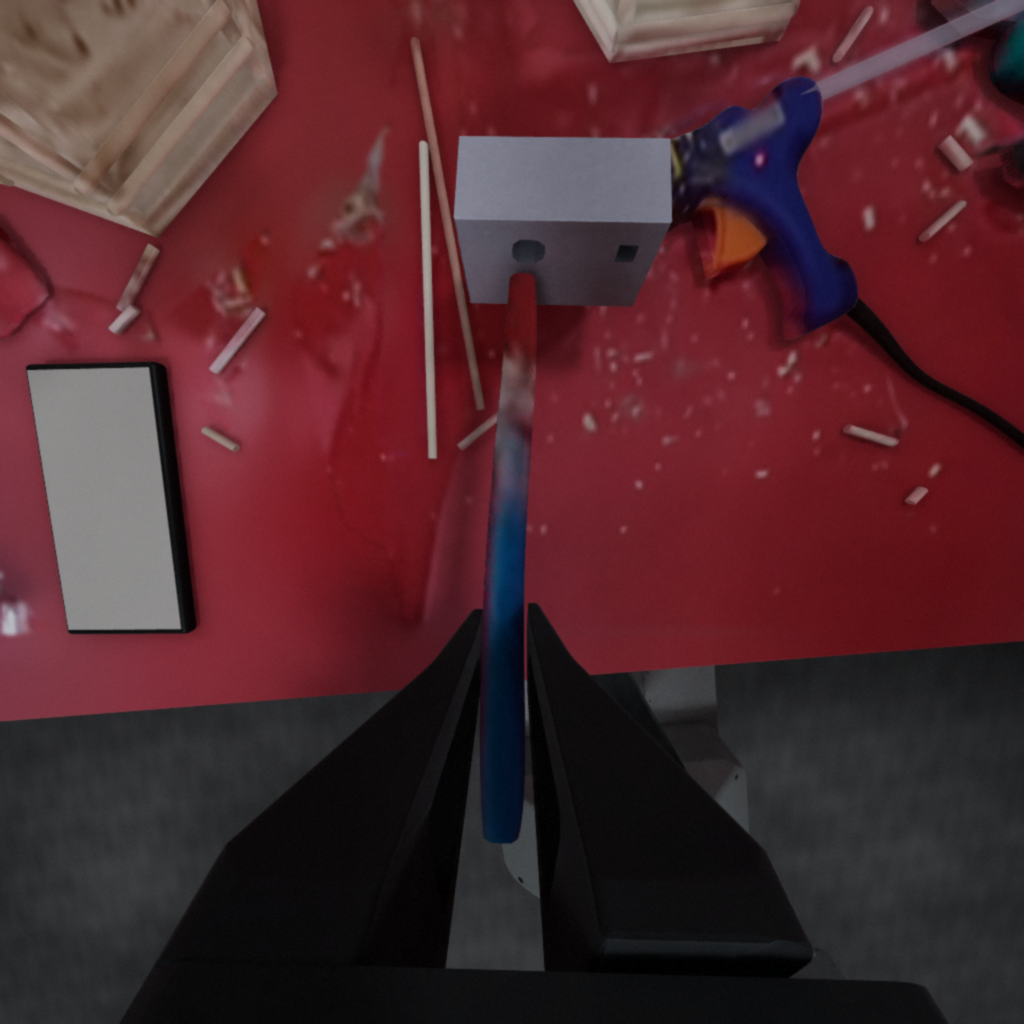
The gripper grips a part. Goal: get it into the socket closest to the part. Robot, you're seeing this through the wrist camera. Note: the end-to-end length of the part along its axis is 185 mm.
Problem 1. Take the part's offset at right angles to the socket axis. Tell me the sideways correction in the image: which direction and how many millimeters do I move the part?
Right, 2 mm

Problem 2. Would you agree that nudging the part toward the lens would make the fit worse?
No
